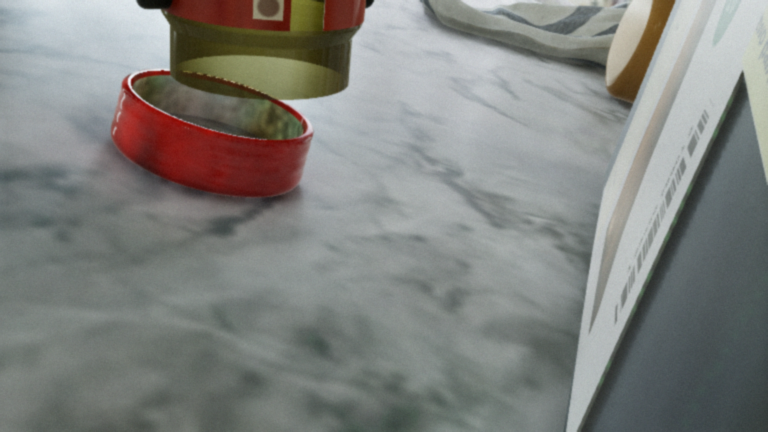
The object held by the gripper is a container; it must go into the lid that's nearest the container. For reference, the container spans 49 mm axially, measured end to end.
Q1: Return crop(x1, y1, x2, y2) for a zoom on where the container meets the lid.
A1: crop(30, 0, 390, 360)
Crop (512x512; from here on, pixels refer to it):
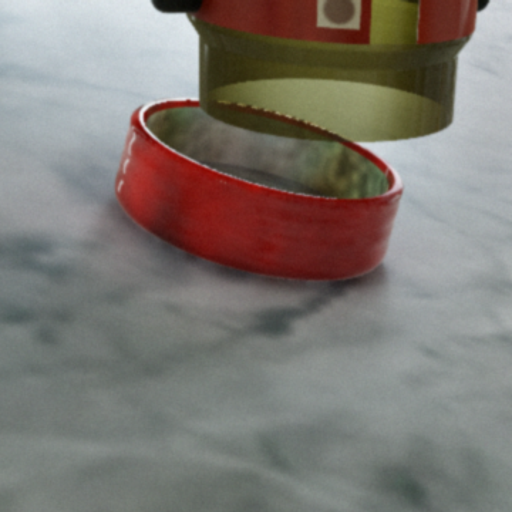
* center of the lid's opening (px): (272, 146)
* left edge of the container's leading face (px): (200, 99)
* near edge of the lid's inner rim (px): (259, 185)
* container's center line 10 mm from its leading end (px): (330, 45)
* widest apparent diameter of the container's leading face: 254 px
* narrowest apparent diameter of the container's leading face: 60 px
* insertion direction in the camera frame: [-0.31, 0.88, 0.35]
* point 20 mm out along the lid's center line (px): (303, 25)
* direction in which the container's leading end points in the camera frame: [-0.10, 0.92, 0.38]
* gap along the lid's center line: 7.8 mm
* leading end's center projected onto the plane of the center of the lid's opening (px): (316, 153)
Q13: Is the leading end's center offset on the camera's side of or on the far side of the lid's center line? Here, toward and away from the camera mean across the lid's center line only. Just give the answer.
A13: far side
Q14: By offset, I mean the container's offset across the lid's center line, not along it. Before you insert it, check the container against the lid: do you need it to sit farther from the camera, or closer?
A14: Closer
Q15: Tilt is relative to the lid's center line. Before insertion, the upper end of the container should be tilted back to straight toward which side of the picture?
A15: Right
